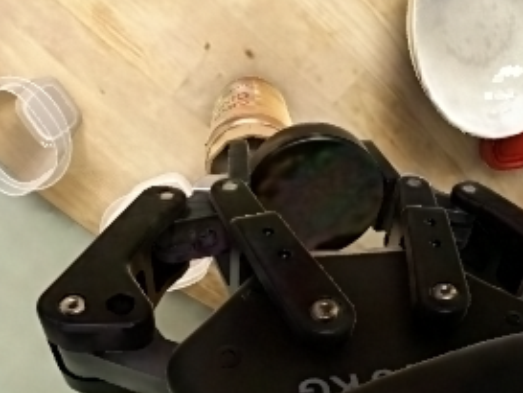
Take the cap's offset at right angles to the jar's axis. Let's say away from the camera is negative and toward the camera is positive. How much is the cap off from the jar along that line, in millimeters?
+8 mm
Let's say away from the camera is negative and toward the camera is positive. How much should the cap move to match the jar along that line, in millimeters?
-8 mm
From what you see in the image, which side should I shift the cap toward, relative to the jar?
The left
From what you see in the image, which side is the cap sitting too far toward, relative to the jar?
The right
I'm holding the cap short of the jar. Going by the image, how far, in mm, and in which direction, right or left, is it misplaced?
22 mm, right
